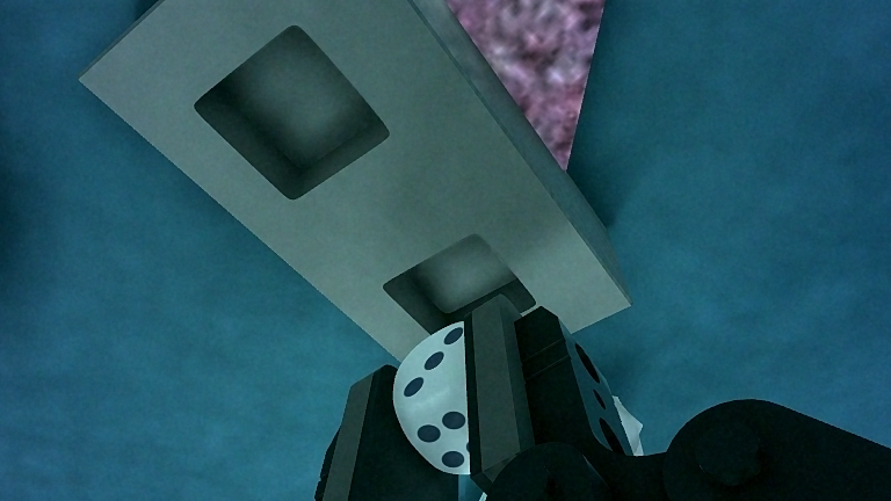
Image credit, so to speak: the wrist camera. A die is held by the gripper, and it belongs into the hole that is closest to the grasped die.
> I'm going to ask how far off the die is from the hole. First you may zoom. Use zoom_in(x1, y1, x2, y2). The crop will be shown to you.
zoom_in(260, 111, 650, 501)
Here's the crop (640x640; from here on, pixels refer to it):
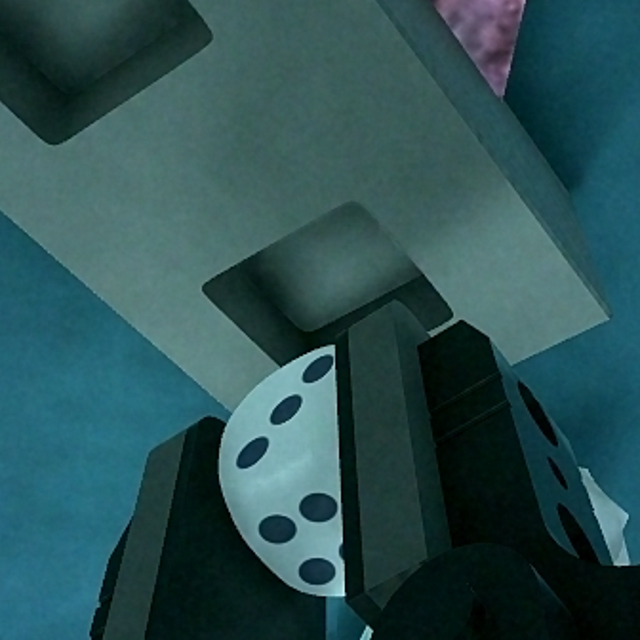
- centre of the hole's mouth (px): (329, 301)
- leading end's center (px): (333, 414)
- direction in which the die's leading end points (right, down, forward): [-0.01, -0.44, 0.90]
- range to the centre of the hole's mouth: 12.9 cm
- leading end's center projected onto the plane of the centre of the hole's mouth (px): (327, 300)
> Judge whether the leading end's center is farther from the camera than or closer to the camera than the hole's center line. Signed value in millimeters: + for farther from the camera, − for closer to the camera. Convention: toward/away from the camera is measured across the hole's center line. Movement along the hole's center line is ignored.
0
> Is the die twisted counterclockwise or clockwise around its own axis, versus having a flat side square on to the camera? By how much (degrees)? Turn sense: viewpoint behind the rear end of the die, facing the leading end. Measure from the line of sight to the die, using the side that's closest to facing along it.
counterclockwise, 31°
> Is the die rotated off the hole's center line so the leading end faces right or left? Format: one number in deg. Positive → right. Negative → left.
-1
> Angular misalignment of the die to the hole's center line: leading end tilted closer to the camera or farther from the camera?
farther
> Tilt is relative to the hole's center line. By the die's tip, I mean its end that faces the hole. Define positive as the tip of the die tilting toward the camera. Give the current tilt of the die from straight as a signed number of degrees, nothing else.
-12
